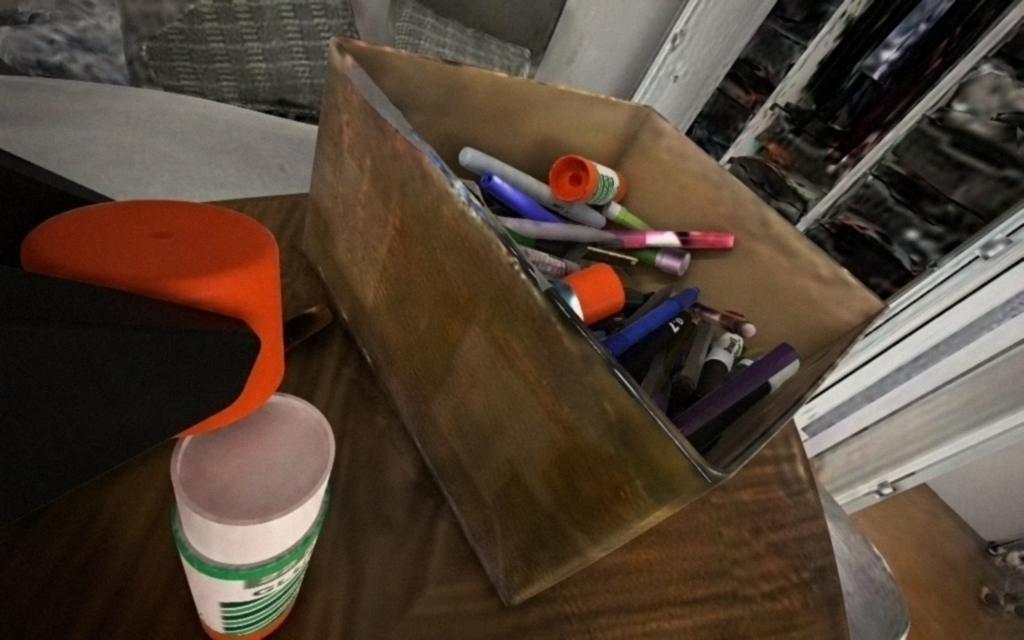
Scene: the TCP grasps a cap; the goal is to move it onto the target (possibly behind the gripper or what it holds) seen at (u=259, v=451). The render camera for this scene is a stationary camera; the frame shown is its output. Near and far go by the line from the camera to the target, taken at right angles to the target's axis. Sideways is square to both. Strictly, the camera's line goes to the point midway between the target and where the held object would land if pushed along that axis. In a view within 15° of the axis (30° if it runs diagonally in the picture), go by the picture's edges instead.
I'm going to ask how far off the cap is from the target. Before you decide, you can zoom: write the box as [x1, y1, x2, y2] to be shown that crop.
[0, 120, 500, 620]
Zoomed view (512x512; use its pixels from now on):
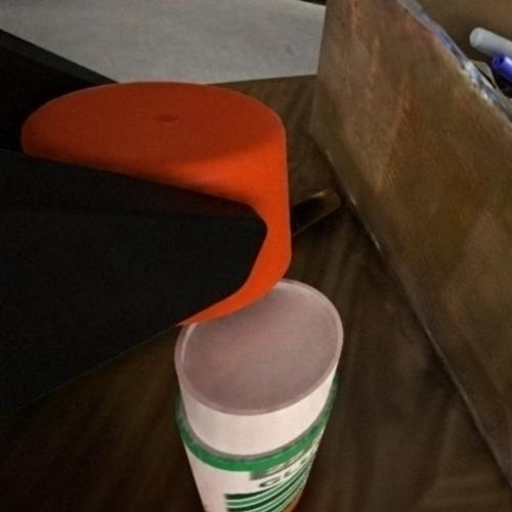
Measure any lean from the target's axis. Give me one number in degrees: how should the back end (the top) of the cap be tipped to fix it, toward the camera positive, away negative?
+15.2°
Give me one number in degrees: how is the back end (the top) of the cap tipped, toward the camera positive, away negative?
-15.2°
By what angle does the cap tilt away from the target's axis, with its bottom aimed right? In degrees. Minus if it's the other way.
3.0
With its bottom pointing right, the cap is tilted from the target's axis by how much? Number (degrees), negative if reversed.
3.0
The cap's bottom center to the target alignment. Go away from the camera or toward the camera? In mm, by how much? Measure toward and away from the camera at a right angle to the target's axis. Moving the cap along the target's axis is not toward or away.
Toward, 11.2 mm
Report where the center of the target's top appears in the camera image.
(265, 339)
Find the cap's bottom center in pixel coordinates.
(194, 260)
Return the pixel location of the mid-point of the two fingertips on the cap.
(206, 196)
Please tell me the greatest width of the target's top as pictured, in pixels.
173 px
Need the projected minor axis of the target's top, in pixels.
134 px
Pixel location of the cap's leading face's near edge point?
(190, 325)
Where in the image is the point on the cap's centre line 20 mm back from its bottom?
(172, 141)
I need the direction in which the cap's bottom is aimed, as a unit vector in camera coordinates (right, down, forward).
[-0.24, 0.82, 0.52]
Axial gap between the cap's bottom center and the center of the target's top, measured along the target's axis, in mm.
7.3 mm
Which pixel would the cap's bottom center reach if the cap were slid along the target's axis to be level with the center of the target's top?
(197, 286)
